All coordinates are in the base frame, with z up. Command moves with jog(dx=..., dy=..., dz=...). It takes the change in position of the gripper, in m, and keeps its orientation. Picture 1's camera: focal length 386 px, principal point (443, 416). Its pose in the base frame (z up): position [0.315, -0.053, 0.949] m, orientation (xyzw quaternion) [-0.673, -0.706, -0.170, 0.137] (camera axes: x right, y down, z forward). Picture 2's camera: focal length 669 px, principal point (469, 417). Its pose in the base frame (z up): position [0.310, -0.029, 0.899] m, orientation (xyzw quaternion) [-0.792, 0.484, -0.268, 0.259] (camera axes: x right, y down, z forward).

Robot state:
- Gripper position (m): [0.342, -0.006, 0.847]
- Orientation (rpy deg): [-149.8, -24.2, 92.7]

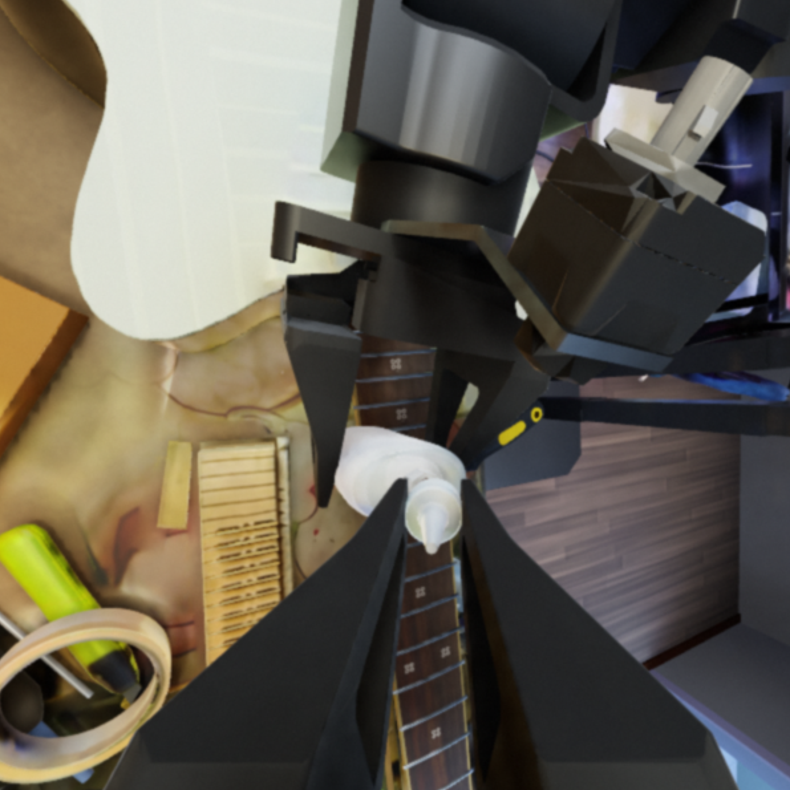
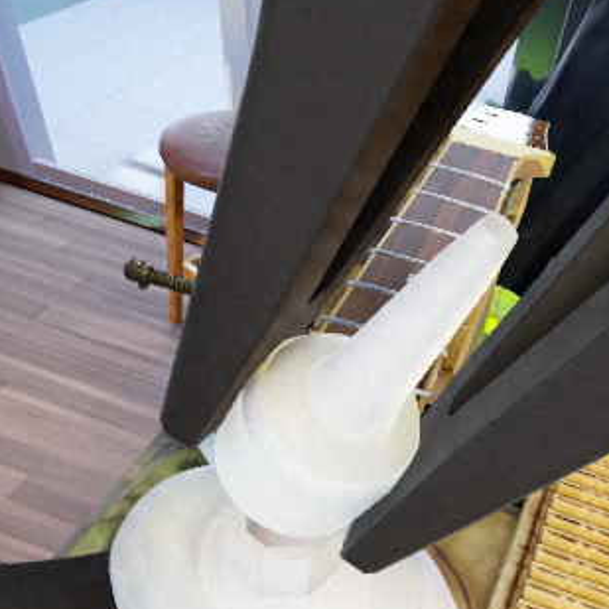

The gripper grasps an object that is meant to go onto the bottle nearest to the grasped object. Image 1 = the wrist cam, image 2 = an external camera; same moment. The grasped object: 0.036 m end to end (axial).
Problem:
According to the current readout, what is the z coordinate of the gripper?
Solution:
0.847 m
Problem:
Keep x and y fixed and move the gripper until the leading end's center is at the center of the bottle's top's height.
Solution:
jog(dx=0.000, dy=0.000, dz=-0.006)
